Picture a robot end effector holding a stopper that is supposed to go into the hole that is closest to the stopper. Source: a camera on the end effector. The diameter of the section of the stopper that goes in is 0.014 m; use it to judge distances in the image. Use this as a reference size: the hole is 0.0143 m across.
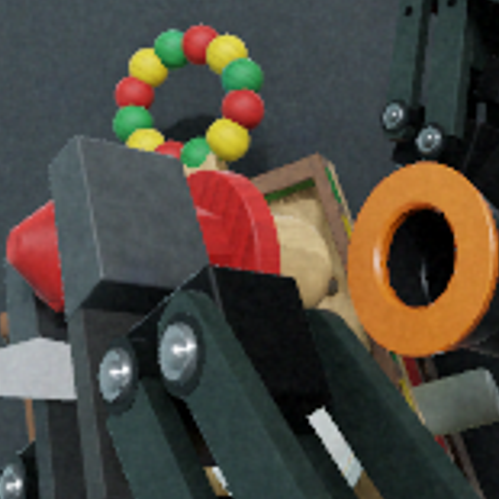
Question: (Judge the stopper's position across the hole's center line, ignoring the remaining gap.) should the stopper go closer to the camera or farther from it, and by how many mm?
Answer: closer to the camera, 5.2 mm

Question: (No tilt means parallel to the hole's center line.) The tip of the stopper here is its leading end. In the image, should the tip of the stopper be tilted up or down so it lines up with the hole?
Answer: down

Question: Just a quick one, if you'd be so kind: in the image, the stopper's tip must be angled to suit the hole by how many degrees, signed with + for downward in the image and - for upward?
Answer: +9°

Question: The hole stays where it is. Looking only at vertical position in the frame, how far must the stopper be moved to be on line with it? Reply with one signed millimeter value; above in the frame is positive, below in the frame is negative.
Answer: +6.4 mm

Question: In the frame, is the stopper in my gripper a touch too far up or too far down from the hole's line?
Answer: down

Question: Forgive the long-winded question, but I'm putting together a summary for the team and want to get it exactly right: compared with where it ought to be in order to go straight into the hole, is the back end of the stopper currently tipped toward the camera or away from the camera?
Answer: Toward

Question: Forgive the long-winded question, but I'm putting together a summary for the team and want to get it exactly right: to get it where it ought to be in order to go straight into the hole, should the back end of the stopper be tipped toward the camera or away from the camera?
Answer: Away

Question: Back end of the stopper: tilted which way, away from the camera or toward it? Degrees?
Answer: Toward the camera, 5°
